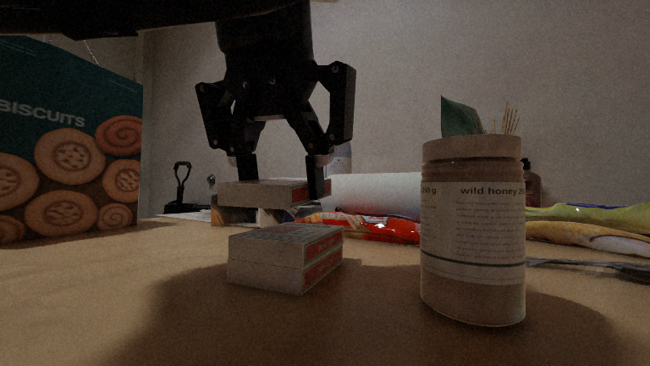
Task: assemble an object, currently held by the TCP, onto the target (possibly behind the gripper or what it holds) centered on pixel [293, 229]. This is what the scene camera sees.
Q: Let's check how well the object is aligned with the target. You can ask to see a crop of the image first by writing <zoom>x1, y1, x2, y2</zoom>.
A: <zoom>200, 110, 420, 330</zoom>
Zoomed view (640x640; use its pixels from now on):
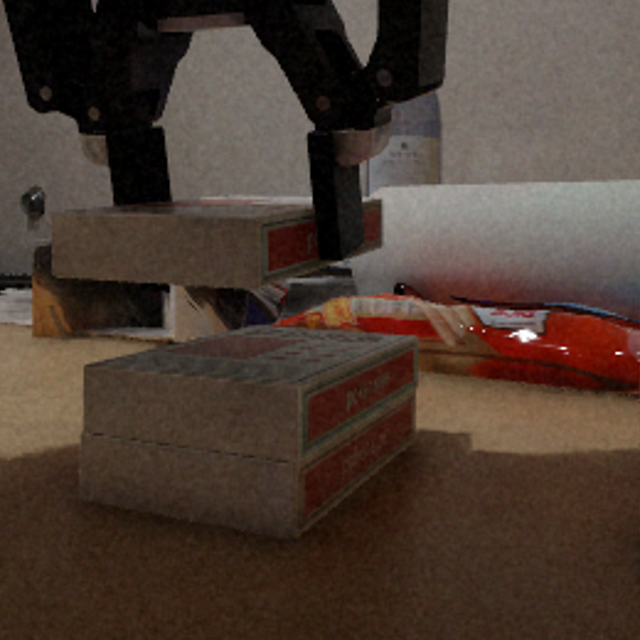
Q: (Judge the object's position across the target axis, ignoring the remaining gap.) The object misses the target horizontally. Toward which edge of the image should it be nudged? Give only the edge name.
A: right
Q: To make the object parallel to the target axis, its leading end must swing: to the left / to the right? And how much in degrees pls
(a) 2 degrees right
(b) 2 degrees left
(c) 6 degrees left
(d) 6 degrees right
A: b
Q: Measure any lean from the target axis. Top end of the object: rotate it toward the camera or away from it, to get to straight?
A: Away
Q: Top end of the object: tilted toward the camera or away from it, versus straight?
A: Toward
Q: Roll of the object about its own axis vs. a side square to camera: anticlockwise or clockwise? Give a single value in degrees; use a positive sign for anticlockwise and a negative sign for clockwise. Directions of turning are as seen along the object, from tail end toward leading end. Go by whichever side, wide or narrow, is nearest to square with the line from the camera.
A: -31
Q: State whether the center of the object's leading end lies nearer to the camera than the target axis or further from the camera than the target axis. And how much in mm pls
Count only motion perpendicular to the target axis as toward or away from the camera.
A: Unclear from this view: somewhere between 1.0 mm nearer and 19.0 mm further. A closer look or another angle would help.
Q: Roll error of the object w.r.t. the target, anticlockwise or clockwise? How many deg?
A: 1 degree anticlockwise
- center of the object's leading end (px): [238, 260]
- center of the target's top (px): [272, 348]
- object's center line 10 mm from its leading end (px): [238, 229]
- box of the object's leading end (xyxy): [51, 242, 383, 290]
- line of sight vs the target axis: 81 degrees
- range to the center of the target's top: 23.3 cm
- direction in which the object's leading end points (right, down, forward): [0.01, 1.00, 0.07]
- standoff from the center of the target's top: 26.3 mm
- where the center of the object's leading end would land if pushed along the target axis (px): [237, 344]
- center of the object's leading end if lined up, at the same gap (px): [273, 262]
